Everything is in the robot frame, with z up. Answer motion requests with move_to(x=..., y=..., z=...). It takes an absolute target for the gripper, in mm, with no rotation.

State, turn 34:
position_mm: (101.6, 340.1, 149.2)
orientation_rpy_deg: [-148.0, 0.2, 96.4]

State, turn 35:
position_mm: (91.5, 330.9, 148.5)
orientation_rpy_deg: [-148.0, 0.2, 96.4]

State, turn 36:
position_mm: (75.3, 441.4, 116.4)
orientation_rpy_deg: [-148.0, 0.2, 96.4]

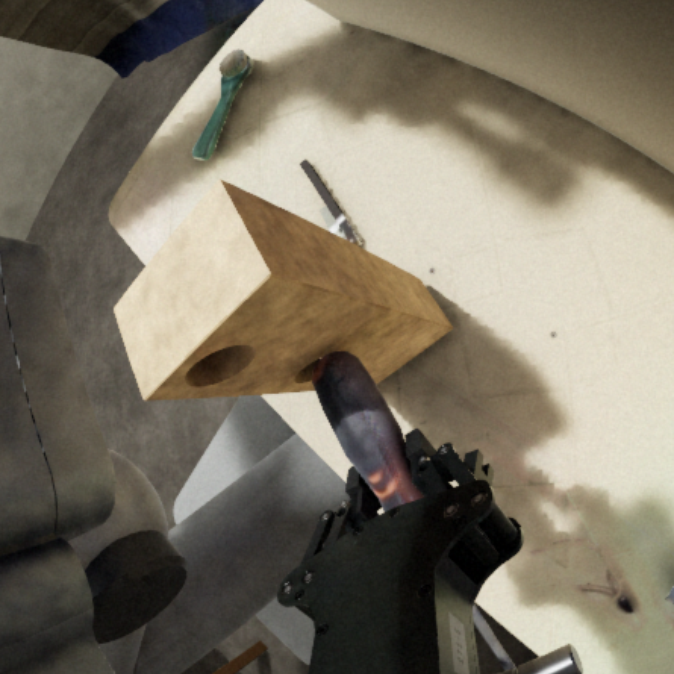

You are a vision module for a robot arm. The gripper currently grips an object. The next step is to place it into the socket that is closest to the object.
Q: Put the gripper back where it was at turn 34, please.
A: move_to(x=101.6, y=340.1, z=149.2)
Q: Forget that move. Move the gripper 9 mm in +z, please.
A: move_to(x=75.3, y=441.4, z=125.4)
